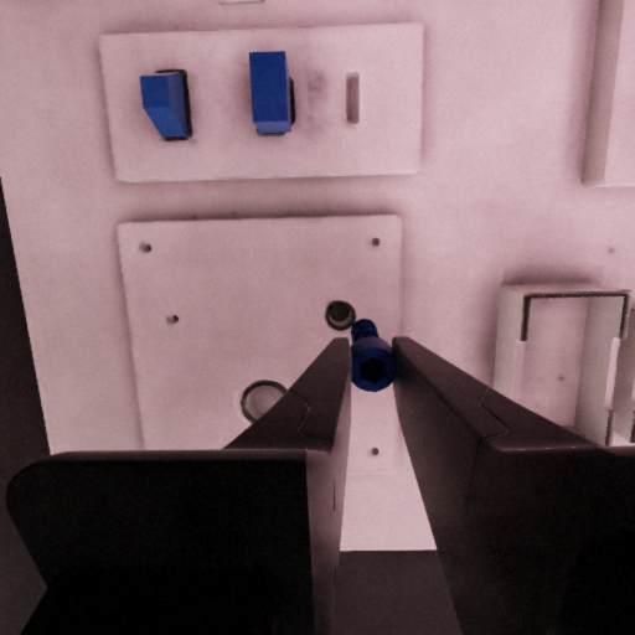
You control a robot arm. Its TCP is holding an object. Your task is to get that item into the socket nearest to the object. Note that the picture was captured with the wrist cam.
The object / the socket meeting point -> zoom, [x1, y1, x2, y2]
[290, 250, 420, 380]
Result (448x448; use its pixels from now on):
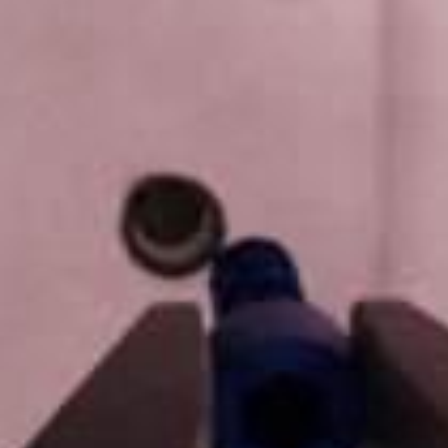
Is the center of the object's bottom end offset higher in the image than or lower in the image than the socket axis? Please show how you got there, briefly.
Leading end at (252, 276), socket at (171, 226)
Gap along the axis ≈ 34.2 mm
Pushed straight in, it lands at (223, 206)
Its miss has a component of 20.1 px toward the top of the picture
Scale that way ≈ 8.43 px/mm
Offset = 20.1 / 8.43 = 2.4 mm
=> Higher
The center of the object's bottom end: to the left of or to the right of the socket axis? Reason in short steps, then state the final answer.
Leading end at (252, 276), socket at (171, 226)
Gap along the axis ≈ 34.2 mm
Pushed straight in, it lands at (223, 206)
Its miss has a component of 51.9 px right
Scale that way ≈ 8.51 px/mm
Offset = 51.9 / 8.51 = 6.1 mm
=> Right
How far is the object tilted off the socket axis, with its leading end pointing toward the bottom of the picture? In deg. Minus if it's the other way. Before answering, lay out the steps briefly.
Leading end at (252, 276)
20 mm back along its center line: (274, 369)
If it were straight, that would be at (277, 336)
The difference has a component of 33.9 px toward the bottom of the picture
At about 12.25 px/mm, that's 33.9 / 12.25 = 2.8 mm
Its tail end leans asin(2.8 / 20) = 8° that way, so its leading end points toward the top of the picture
=> -8
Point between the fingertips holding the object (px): (256, 363)
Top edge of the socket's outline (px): (171, 188)
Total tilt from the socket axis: 8 degrees
